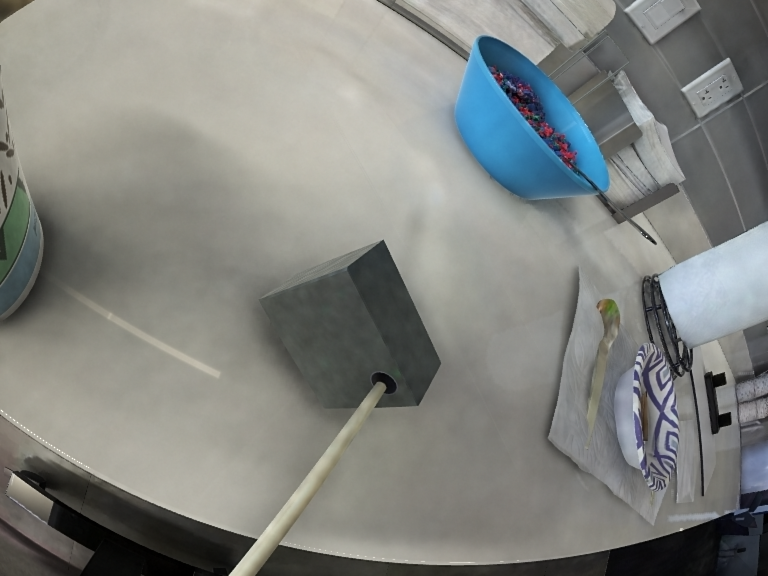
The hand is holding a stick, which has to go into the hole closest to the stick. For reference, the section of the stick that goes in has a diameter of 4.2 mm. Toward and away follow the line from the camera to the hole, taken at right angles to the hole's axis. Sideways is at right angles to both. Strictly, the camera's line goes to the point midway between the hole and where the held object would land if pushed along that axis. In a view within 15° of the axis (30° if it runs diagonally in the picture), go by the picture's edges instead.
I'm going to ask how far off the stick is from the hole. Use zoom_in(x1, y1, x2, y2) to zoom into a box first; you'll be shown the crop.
zoom_in(310, 350, 410, 450)
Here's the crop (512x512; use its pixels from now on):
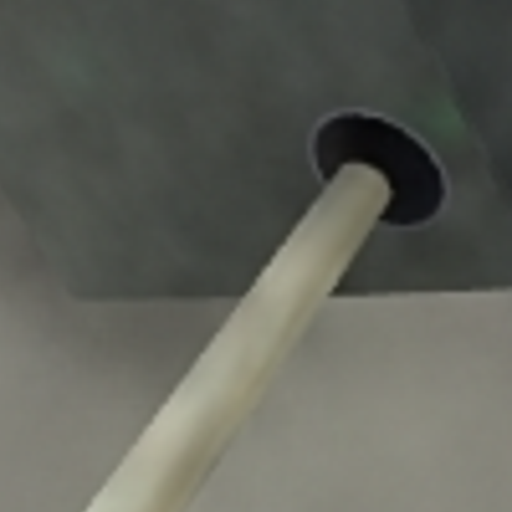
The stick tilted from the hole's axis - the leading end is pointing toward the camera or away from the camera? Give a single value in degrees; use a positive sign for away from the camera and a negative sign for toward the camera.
-11.3
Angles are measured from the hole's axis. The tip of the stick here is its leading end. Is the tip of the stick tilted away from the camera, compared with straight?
No
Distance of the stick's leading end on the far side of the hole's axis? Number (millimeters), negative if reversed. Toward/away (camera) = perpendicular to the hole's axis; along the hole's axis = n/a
0.0
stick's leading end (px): (370, 175)
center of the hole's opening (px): (378, 170)
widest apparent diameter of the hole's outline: 144 px
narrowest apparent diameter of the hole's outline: 92 px
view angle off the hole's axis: 50.0°
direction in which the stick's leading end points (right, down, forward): [0.49, -0.57, 0.66]
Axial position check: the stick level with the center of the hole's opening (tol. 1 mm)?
yes
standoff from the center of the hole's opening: 0.7 mm
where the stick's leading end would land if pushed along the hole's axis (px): (375, 168)
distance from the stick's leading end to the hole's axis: 0.2 mm
